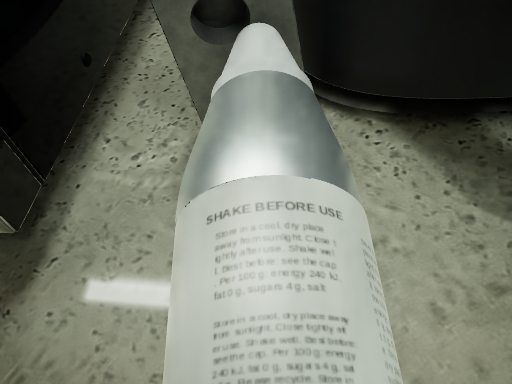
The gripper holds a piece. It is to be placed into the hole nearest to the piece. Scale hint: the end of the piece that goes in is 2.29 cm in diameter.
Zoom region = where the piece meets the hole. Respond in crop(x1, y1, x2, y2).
crop(140, 0, 350, 210)
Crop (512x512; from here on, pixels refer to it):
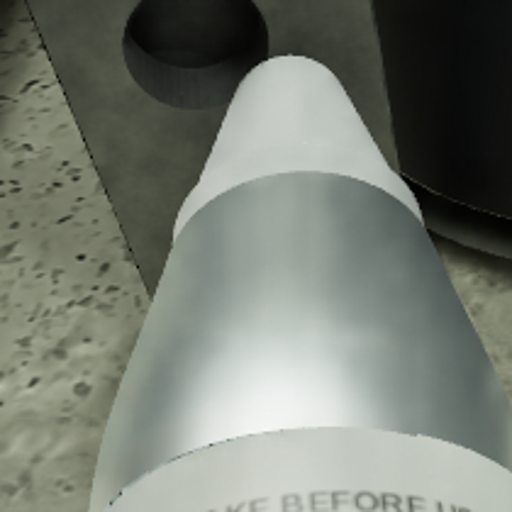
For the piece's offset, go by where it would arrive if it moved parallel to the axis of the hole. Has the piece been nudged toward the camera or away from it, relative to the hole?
Away from it
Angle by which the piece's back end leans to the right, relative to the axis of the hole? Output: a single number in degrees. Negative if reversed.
-4
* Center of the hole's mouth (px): (196, 47)
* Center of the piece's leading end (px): (288, 96)
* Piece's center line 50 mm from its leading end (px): (302, 309)
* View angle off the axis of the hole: 32 degrees
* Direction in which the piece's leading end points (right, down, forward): [-0.03, -0.79, 0.61]
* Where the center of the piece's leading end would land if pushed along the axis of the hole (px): (284, 75)
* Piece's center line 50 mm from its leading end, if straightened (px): (327, 307)
